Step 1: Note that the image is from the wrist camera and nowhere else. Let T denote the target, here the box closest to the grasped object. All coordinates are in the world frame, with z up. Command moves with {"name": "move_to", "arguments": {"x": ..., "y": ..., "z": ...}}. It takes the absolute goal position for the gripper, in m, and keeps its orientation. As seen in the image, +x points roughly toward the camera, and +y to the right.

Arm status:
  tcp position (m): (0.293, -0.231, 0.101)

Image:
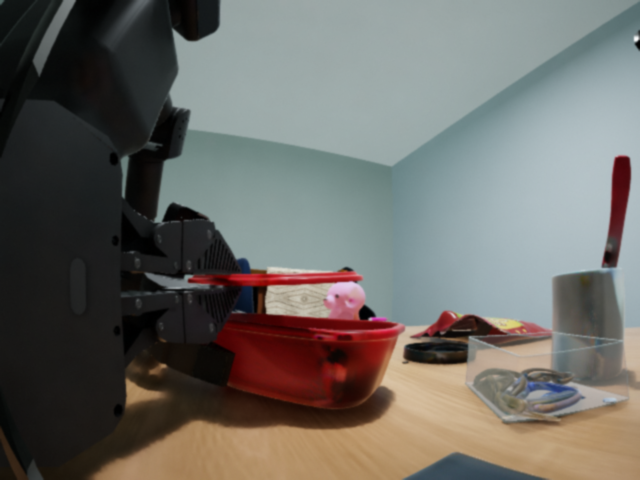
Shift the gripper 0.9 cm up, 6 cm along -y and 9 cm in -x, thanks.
{"name": "move_to", "arguments": {"x": 0.203, "y": -0.291, "z": 0.110}}
